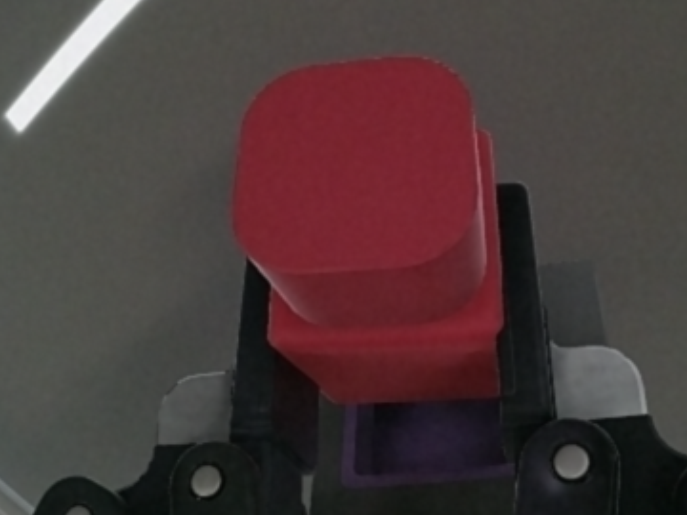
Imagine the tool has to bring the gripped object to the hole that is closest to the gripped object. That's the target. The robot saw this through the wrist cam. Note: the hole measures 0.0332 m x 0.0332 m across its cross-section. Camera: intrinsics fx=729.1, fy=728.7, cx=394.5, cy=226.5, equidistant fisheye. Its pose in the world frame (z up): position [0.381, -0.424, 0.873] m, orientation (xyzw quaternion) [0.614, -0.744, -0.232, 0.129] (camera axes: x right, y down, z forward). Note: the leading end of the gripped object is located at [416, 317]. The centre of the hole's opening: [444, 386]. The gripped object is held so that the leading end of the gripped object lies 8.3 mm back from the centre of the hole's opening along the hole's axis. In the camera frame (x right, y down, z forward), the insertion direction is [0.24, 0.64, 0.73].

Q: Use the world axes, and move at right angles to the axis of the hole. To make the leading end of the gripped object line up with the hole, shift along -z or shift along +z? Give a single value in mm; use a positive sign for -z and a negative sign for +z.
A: -10
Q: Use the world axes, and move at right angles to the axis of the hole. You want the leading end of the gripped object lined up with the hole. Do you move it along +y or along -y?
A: -y
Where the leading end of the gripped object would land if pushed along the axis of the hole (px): [426, 341]
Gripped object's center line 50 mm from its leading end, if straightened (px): [335, 110]
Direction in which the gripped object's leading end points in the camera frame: [0.16, 0.43, 0.89]
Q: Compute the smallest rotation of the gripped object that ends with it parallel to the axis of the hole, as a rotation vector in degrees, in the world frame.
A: [-2, 16, 4]
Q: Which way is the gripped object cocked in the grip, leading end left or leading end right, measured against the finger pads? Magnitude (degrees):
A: Left, 0.7°
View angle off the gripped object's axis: 19.9°
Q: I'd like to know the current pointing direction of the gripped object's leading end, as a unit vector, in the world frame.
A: [-0.82, 0.07, -0.56]
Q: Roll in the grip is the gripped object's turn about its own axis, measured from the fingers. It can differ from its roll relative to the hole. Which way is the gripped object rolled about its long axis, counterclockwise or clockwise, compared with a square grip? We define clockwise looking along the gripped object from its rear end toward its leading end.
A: Clockwise
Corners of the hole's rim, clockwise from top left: [361, 322], [526, 301], [541, 460], [353, 476]
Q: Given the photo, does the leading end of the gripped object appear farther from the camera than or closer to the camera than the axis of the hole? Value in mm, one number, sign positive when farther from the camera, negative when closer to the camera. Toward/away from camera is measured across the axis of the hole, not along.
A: 11
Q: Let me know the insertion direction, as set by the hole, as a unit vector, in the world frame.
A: [-0.95, -0.01, -0.32]
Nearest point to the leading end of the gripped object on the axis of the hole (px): [435, 364]
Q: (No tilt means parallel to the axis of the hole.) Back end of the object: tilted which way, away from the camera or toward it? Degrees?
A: Toward the camera, 16.3°
